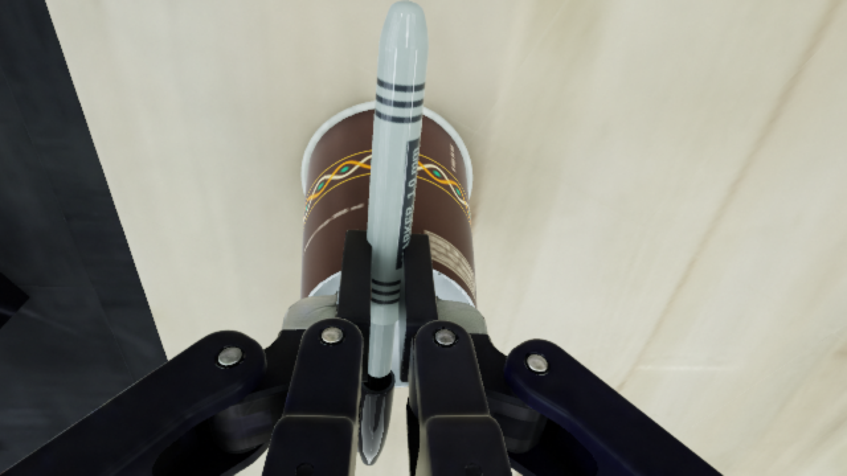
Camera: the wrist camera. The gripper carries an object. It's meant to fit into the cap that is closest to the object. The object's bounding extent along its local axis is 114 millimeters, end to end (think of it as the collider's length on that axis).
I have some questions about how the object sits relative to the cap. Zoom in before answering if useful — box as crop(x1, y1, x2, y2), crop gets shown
crop(310, 310, 450, 450)
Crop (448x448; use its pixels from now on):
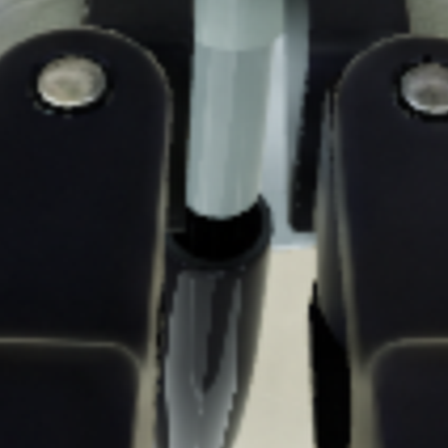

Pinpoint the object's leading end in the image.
x=219, y=183

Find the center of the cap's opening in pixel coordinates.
x=215, y=221

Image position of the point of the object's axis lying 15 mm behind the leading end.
x=227, y=87

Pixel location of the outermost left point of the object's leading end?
x=178, y=180

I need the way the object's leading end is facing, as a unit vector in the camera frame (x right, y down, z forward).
[-0.11, 0.82, 0.56]

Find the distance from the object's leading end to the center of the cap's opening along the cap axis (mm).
3.8

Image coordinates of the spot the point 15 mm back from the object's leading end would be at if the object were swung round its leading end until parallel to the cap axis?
x=229, y=86

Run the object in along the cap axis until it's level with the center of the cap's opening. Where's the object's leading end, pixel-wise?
x=217, y=206

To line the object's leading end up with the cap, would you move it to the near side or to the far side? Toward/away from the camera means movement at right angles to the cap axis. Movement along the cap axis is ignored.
Near side

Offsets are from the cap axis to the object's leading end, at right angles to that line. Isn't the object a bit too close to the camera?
No

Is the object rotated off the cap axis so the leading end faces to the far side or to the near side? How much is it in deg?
0 degrees
